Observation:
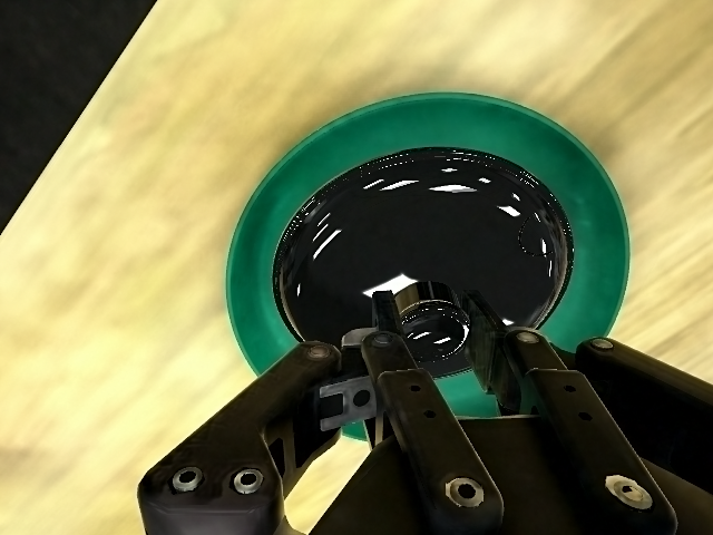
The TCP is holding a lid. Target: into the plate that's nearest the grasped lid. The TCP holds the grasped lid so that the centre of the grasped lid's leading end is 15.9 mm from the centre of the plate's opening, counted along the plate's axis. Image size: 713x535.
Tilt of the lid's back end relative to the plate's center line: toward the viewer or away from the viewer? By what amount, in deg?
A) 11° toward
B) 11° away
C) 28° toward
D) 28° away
B
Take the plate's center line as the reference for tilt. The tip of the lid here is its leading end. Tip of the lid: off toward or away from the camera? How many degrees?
Toward, 11°
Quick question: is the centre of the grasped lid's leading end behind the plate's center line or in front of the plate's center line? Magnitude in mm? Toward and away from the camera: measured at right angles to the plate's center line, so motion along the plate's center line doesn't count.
In front, 21 mm
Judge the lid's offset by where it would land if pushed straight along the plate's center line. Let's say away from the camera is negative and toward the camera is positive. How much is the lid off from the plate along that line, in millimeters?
+21 mm
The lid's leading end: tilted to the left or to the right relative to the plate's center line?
Right
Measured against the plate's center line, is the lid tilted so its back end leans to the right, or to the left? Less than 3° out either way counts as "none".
Left
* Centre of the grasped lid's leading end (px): (420, 286)
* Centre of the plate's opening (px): (427, 305)
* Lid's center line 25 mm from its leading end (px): (430, 331)
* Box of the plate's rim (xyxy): [232, 99, 624, 443]
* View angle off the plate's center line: 34°
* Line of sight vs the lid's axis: 42°
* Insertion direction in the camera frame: [-0.03, -0.45, 0.89]
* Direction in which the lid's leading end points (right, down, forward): [-0.03, -0.62, 0.78]
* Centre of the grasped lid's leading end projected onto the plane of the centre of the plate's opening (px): (415, 269)
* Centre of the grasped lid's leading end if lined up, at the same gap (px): (434, 325)
